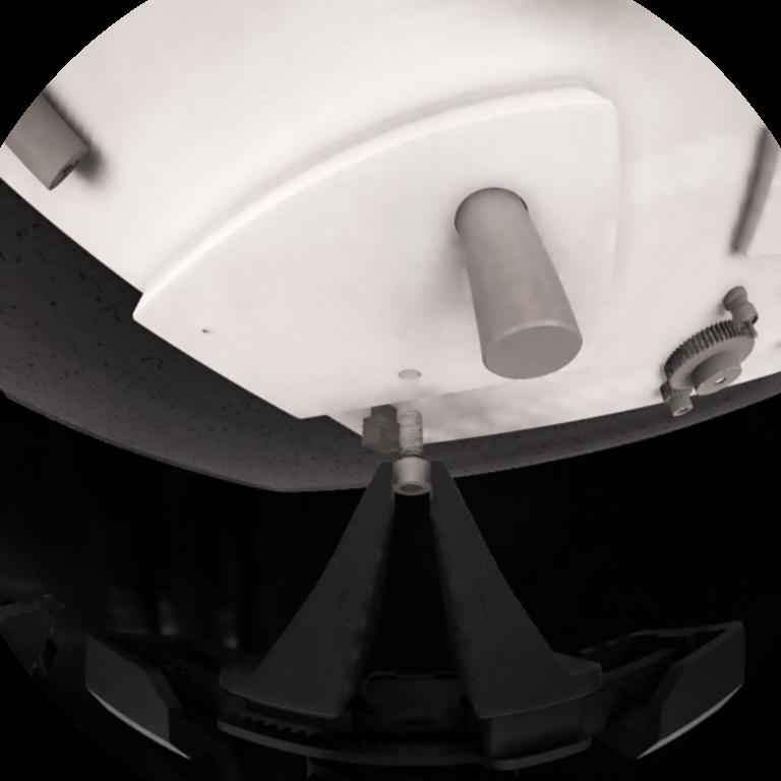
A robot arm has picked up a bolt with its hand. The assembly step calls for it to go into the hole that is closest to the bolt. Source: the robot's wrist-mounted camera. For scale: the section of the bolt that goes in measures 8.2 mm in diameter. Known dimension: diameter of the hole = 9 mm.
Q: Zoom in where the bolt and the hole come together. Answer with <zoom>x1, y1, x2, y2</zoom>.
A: <zoom>330, 310, 520, 500</zoom>
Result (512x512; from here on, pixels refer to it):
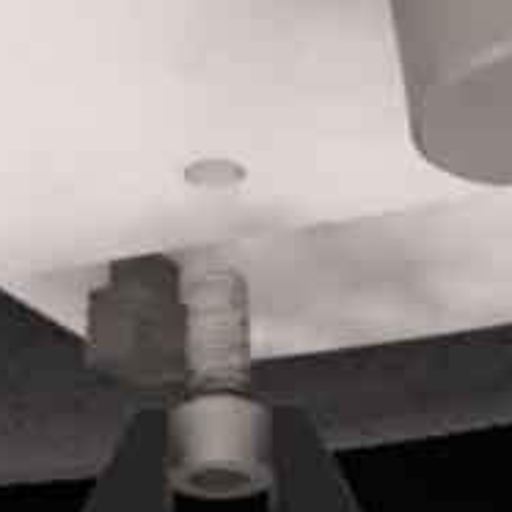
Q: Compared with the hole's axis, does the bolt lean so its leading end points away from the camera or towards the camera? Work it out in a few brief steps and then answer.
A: If it were straight, the bolt would be seen about 68° from end-on
It's seen about 55° from end-on
Its tail end leans 68 - 55 = 13° towards the camera, so its leading end points away from the camera
Answer: away
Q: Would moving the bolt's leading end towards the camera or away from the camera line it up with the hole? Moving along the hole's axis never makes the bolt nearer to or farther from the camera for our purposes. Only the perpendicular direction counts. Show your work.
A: Leading end at (217, 284), hole at (214, 175)
Gap along the axis ≈ 18.0 mm
Pushed straight in, it lands at (216, 167)
Its miss has a component of 7.5 px towards the camera
Scale that way ≈ 3.37 px/mm
Offset = 7.5 / 3.37 = 2.2 mm
Answer: away
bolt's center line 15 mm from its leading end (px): (219, 382)
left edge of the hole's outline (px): (183, 175)
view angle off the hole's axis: 61°
